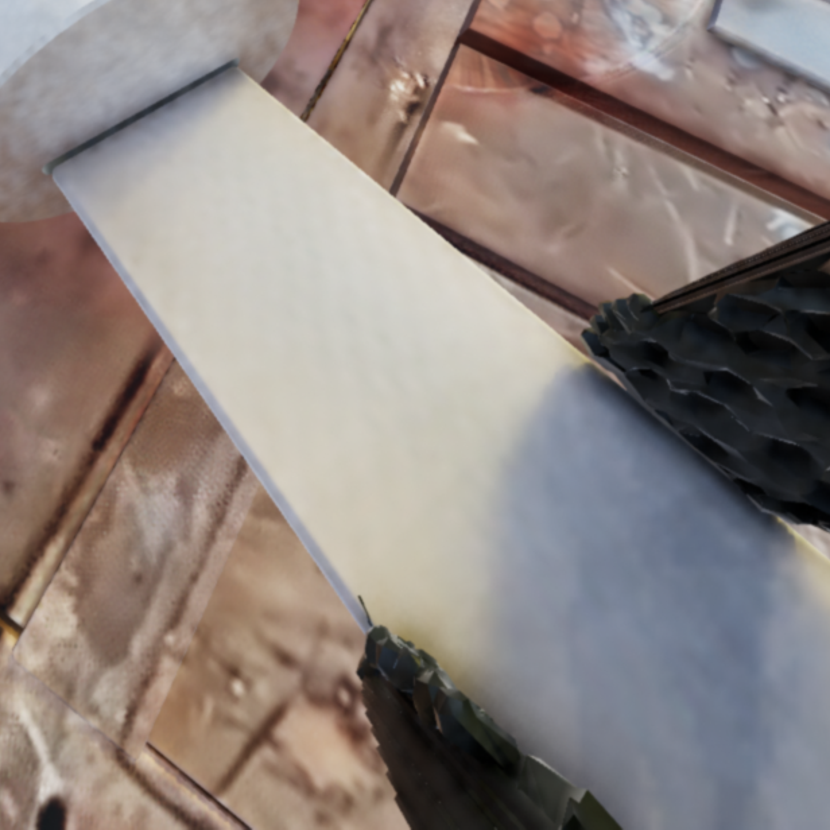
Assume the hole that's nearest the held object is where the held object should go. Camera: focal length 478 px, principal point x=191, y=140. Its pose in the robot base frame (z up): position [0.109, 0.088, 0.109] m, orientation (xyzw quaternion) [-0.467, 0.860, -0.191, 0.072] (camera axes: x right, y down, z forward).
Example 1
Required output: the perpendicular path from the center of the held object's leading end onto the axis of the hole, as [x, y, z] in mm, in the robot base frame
[0.0, 0.0, -0.7]
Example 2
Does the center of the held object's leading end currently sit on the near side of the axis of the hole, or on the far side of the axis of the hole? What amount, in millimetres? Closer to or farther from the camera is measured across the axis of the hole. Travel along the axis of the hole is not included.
Near side, 0.7 mm
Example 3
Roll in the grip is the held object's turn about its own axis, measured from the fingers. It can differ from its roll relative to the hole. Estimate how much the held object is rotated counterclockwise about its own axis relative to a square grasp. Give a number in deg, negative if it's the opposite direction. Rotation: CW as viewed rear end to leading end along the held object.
0.7
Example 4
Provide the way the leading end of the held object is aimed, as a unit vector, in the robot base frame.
[0.96, 0.06, -0.26]
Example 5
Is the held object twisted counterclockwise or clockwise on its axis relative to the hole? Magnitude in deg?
Clockwise, 4.7°
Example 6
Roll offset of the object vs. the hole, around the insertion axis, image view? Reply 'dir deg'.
cw 4.7
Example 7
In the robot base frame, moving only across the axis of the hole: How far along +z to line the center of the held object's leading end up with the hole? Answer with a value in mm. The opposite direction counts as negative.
-0.7
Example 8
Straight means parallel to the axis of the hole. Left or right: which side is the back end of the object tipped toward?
Right
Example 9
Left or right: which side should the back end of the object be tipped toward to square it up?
Left
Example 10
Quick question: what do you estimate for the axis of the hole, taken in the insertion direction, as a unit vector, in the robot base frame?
[1.00, 0.00, 0.00]
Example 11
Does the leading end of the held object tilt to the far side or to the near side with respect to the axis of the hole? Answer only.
Far side
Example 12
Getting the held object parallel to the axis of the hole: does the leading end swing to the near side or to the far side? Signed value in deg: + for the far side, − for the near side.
-13.8
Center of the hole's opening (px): x=147, y=114
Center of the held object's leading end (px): x=150, y=117
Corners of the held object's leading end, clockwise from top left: x=49, y=168, x=235, y=63, x=234, y=75, x=54, y=179
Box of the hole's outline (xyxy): [39, 55, 241, 177]
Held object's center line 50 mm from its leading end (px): x=398, y=381
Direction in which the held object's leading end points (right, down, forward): [-0.60, -0.62, 0.51]
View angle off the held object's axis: 53.9°
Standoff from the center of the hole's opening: 1.2 mm
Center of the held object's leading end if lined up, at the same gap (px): x=150, y=119
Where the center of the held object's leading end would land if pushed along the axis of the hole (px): x=146, y=112
